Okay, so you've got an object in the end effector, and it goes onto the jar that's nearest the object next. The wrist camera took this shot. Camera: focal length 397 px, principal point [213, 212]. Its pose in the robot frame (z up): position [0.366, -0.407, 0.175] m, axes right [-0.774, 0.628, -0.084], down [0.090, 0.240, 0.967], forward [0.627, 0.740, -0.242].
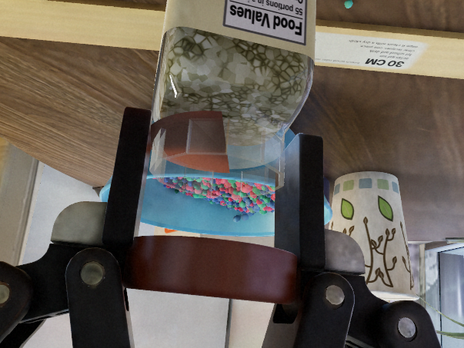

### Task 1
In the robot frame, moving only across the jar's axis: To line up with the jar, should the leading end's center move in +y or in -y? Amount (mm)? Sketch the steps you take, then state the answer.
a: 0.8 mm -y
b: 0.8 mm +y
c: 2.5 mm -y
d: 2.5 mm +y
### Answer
Move right ≈ -0.1 mm, along [-0.76, 0.64, 0.00]
Move away from the camera ≈ 3.4 mm, along [0.64, 0.76, 0.00]
y: -0.1 × 0.64 + 3.4 × 0.76 = 2.5 mm
So: d
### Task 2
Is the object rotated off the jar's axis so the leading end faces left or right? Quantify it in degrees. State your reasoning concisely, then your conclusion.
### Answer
Leading end at [211, 249]
10 mm back along its center line: [208, 287]
If it were straight, that would be at [208, 287]
The difference has a component of 0.4 px left
At about 3.83 px/mm, that's 0.4 / 3.83 = 0.1 mm
Its rear end leans asin(0.1 / 10) = 1° that way, so its leading end points right
So: Right, 1°
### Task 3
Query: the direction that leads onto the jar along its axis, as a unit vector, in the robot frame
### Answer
[0.00, 0.00, -1.00]
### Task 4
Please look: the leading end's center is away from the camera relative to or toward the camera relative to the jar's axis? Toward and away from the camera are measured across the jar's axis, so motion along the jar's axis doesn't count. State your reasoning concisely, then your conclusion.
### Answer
Leading end at [211, 249], jar at [217, 178]
Gap along the axis ≈ 21.3 mm
Pushed straight on, it lands at [218, 174]
Its miss has a component of 4.0 px toward the camera
Scale that way ≈ 1.17 px/mm
Offset = 4.0 / 1.17 = 3.4 mm
So: Toward
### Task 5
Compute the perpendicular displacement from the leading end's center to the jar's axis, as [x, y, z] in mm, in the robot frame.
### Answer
[2.2, 2.6, 0.0]
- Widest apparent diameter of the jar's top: 134 px
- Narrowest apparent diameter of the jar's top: 45 px
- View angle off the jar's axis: 71°
